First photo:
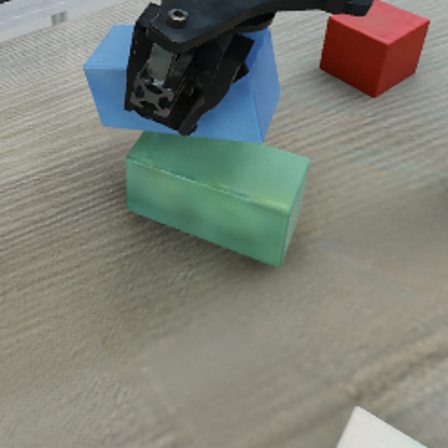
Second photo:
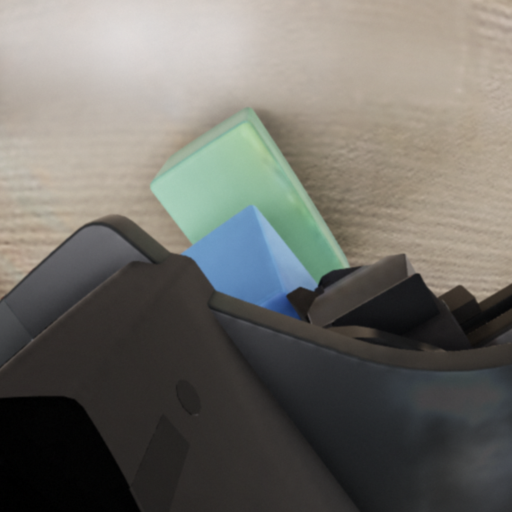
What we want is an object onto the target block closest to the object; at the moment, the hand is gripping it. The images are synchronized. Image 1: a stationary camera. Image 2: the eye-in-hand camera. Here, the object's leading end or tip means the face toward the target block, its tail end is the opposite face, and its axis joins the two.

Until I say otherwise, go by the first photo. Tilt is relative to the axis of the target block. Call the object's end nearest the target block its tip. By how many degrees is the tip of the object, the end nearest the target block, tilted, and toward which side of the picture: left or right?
13° to the right

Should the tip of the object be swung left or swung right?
It should be swung left.

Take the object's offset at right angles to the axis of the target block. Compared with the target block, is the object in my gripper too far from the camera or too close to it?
It's too far from the camera.

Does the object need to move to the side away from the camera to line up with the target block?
No

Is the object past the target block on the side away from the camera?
Yes

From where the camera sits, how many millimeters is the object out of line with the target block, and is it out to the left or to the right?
10 mm, to the left
